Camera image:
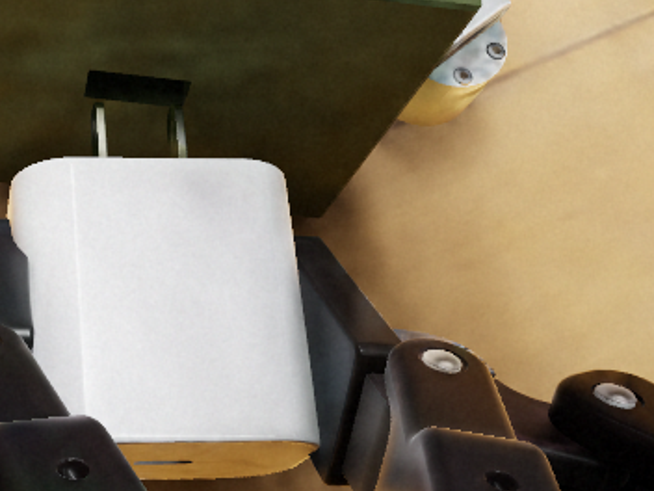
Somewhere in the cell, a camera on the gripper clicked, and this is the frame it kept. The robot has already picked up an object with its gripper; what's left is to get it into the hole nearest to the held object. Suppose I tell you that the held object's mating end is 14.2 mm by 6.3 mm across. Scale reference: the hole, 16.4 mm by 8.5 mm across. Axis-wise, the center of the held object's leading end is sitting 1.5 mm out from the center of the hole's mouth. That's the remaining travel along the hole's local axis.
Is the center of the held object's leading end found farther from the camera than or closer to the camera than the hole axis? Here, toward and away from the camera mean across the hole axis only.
Farther

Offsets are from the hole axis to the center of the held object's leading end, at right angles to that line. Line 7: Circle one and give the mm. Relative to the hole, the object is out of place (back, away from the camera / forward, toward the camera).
Back, away from the camera, 3.2 mm

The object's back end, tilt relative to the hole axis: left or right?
Right

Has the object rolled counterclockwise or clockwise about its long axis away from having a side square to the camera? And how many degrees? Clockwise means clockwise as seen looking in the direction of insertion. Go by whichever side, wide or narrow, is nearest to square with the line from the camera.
12° clockwise
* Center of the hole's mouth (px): [136, 89]
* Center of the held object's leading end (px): [135, 107]
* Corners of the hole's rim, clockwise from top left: [88, 69], [192, 81], [182, 108], [83, 97]
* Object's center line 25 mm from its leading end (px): [146, 249]
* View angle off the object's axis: 60°
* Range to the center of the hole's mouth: 17.1 cm
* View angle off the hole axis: 59°
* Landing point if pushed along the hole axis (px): [136, 99]
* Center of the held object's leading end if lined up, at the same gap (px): [136, 97]
